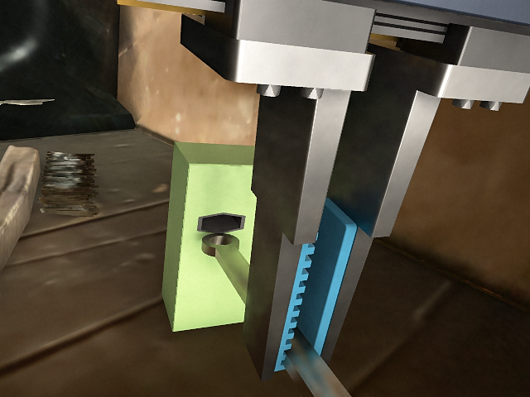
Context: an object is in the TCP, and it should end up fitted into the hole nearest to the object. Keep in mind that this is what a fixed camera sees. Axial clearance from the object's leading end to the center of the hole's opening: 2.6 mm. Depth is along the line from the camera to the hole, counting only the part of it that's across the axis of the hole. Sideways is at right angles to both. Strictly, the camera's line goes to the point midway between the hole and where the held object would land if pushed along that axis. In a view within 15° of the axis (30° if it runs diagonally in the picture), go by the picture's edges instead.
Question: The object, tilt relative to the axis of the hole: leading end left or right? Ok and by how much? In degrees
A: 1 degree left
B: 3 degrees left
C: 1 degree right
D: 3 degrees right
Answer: B
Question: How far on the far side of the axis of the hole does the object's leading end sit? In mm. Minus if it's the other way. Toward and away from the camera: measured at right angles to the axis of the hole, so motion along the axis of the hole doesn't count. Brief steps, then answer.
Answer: Leading end at (215, 237), hole at (221, 223)
Gap along the axis ≈ 2.6 mm
Pushed straight in, it lands at (213, 234)
Its miss has a component of 5.7 px away from the camera
Scale that way ≈ 1.78 px/mm
Offset = 5.7 / 1.78 = 3.2 mm
=> 3.2
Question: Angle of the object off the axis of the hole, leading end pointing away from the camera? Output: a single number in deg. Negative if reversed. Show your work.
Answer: If it were straight, the object would be seen about 34° from end-on
It's seen about 29° from end-on
Its rear end leans 34 - 29 = 5° towards the camera, so its leading end points away from the camera
=> 5
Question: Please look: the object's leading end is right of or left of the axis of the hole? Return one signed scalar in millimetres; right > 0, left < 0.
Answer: -6.0
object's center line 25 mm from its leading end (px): (232, 261)
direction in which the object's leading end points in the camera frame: [-0.38, -0.32, 0.87]
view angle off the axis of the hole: 33 degrees
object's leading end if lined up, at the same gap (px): (223, 225)
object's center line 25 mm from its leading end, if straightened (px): (232, 266)
